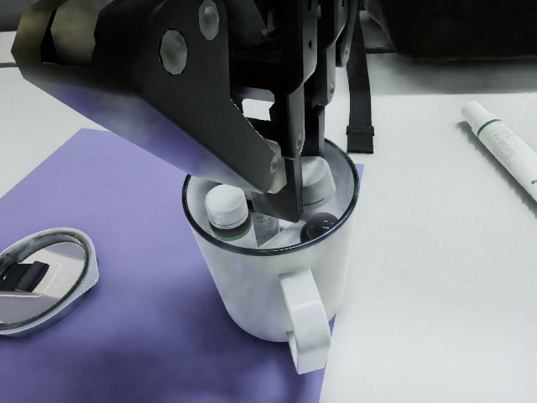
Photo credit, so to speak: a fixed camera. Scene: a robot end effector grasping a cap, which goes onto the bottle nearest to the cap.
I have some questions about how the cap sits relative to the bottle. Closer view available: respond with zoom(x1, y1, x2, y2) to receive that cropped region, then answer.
zoom(260, 160, 370, 270)
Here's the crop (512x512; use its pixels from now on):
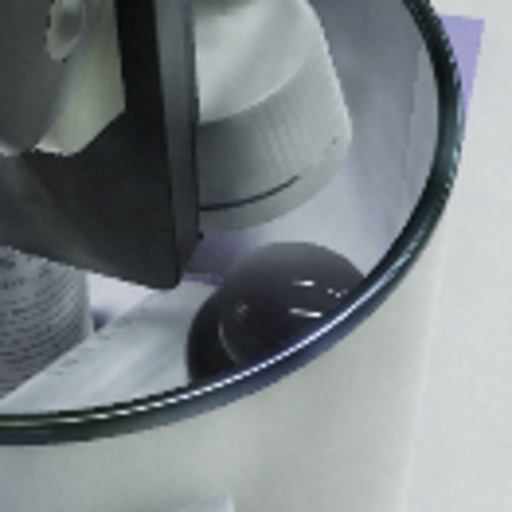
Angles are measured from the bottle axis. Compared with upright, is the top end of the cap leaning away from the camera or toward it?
away
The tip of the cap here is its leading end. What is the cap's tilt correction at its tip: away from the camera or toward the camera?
The tip needs 4° away from the camera.
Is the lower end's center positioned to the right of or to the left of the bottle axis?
left
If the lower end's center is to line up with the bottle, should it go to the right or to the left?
right
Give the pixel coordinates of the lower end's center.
(239, 153)
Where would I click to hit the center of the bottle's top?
(294, 298)
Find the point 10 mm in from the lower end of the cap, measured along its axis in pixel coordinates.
(212, 75)
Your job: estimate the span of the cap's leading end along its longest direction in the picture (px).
226 px
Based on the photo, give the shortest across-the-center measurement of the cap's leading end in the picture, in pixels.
145 px
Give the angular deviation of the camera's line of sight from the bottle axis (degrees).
39°
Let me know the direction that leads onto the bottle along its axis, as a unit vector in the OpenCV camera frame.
[0.10, 0.68, 0.73]
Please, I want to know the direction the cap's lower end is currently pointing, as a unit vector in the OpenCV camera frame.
[0.33, 0.70, 0.63]
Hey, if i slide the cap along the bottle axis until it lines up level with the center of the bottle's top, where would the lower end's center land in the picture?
(238, 298)
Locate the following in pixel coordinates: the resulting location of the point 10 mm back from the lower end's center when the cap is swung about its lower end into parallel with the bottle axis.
(239, 78)
